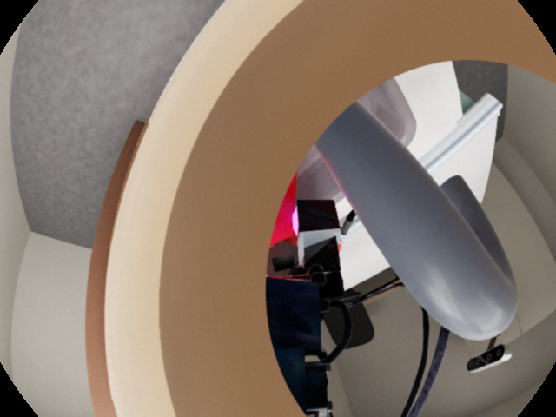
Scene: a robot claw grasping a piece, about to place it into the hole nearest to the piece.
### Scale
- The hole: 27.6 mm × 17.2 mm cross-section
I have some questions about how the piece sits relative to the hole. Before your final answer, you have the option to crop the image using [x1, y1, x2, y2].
[230, 200, 330, 300]
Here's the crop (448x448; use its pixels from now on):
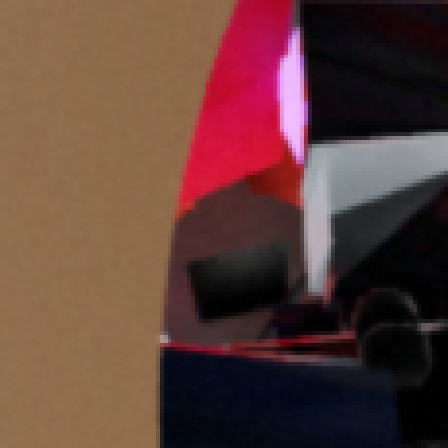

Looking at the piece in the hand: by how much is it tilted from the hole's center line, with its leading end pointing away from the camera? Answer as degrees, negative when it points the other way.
0

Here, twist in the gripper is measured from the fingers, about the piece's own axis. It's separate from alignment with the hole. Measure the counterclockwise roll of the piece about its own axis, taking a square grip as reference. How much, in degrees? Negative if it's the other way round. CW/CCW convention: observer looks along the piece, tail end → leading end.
24

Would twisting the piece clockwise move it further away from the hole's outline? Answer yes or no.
No

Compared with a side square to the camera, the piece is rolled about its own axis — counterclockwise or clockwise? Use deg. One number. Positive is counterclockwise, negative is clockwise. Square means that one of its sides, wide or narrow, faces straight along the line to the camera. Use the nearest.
21
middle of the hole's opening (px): (245, 280)
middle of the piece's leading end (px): (211, 156)
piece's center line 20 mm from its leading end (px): (207, 103)
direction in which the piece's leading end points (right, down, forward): [0.03, 0.57, 0.82]
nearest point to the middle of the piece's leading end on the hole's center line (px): (236, 155)
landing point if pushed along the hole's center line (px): (226, 280)
